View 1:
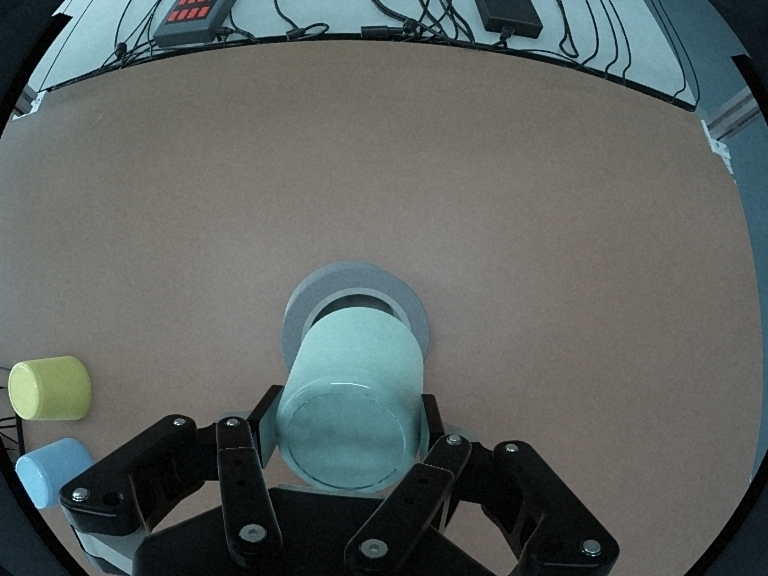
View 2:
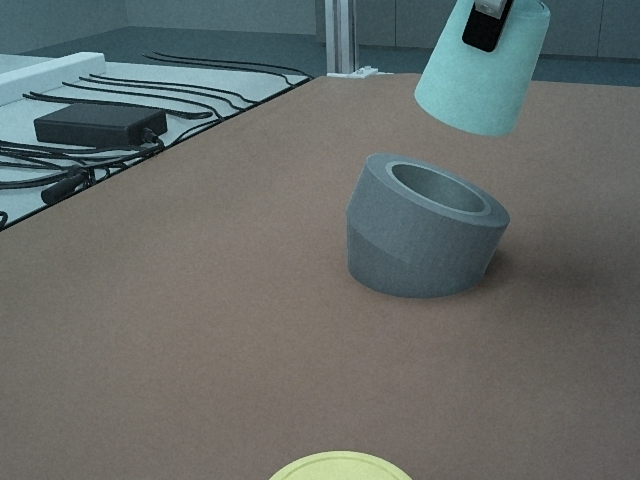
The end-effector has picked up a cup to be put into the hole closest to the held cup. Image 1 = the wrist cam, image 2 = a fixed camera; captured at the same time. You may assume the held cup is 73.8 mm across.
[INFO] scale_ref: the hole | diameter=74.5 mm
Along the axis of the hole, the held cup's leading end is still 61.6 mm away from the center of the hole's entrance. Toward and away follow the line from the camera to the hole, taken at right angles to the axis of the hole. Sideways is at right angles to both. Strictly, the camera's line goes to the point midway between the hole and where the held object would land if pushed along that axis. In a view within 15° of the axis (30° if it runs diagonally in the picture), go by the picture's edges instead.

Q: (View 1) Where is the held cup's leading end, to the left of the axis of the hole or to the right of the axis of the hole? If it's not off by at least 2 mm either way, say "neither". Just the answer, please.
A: Left

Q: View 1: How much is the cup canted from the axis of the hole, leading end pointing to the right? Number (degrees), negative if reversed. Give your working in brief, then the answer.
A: Leading end at (360, 368)
50 mm back along its center line: (352, 408)
If it were straight, that would be at (376, 409)
The difference has a component of 22.0 px to the left
At about 2.16 px/mm, that's 22.0 / 2.16 = 10.2 mm
Its rear end leans asin(10.2 / 50) = 12° that way, so its leading end points to the right
Answer: 12

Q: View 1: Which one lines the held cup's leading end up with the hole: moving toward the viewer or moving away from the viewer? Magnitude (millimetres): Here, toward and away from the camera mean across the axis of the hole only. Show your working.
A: View 1: leading end at (360, 368), hole at (357, 342)
View 2: leading end at (464, 108), hole at (438, 187)
Let g be the gap along the axis, d the offset away from view 1's camera, and s the offset to the right in view 1
s ≈ -5.0 mm
In view 1 it looks 14.3 mm out along the axis: 0.35 g + 0.94 d + 0.02 s = 14.3
In view 2 it looks 57.6 mm out along the axis: 0.96 g + 0.06 d + 0.26 s = 57.6
Solving: g = 61.8 mm, d = -7.7 mm
Answer: 7.7 mm away

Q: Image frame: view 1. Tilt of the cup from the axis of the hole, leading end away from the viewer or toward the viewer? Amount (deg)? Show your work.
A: Leading end at (360, 368)
50 mm back along its center line: (352, 408)
If it were straight, that would be at (376, 409)
The difference has a component of 8.6 px toward the viewer
At about 1.86 px/mm, that's 8.6 / 1.86 = 4.6 mm
Its rear end leans asin(4.6 / 50) = 5° that way, so its leading end points away from the viewer
Answer: 5 degrees away
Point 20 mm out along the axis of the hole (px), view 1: (361, 351)
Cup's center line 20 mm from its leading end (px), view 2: (475, 82)
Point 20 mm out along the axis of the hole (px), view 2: (449, 163)
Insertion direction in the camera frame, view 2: [-0.34, 0.86, 0.39]
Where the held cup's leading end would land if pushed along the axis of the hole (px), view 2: (429, 186)
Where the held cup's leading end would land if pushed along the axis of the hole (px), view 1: (347, 336)
